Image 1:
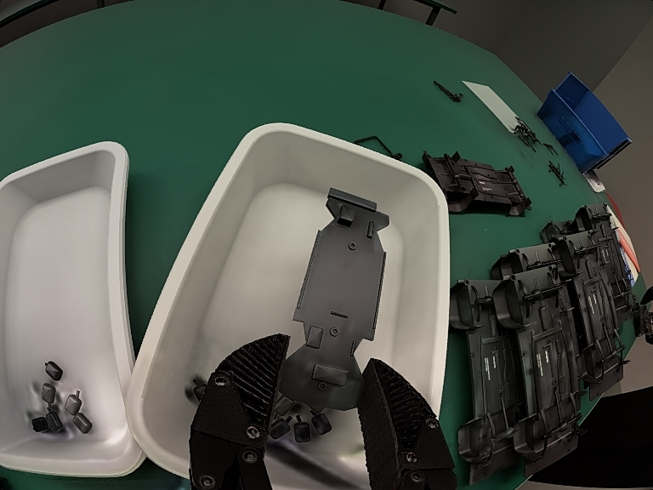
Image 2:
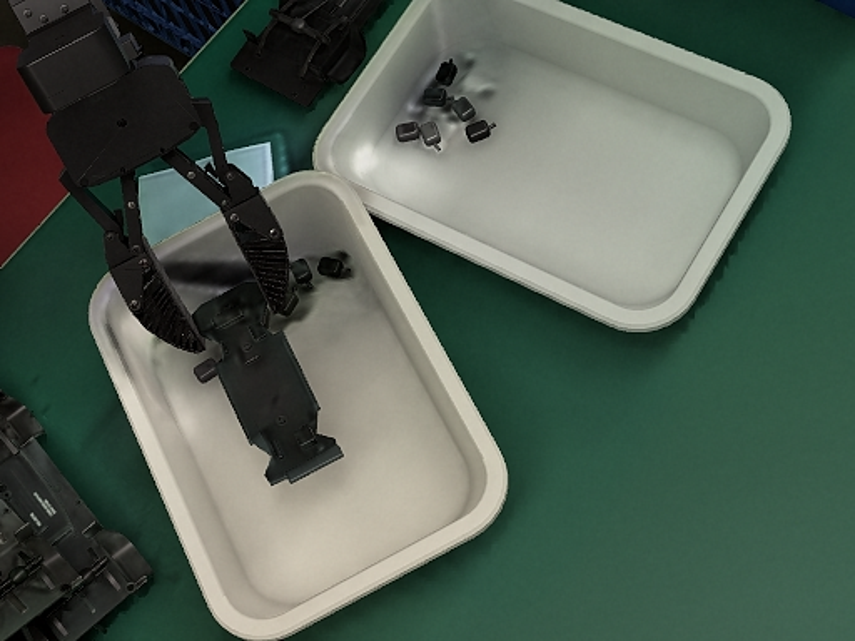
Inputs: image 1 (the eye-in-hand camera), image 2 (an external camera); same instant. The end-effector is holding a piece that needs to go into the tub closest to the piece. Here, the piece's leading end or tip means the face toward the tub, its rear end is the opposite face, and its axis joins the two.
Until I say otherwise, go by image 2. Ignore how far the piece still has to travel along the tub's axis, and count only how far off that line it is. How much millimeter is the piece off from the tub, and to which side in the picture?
10 mm to the left

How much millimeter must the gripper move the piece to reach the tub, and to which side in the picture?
10 mm to the right

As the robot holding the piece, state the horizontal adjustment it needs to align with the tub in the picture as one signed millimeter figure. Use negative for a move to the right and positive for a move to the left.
-10 mm
